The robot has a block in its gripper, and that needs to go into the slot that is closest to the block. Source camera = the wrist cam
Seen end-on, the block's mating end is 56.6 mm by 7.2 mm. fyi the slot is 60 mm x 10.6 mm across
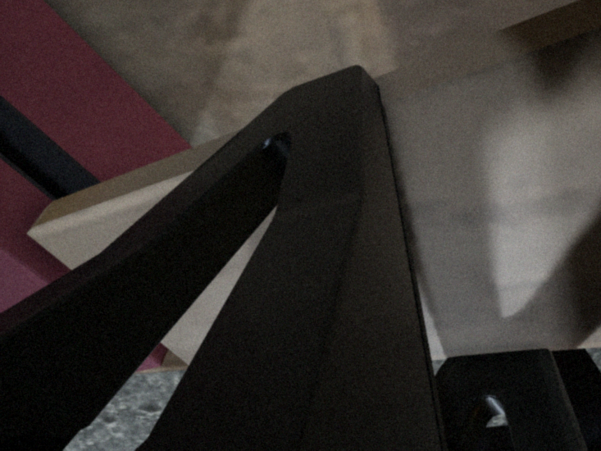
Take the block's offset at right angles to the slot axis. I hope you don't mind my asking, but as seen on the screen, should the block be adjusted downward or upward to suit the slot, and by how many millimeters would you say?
Upward, 29.5 mm
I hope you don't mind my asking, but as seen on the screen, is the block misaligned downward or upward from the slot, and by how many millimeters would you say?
Downward, 29.5 mm
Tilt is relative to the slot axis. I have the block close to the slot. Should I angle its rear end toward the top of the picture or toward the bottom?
Top
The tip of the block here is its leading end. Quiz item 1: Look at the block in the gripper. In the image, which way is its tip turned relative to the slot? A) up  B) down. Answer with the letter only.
A
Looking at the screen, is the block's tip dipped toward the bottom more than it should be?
No
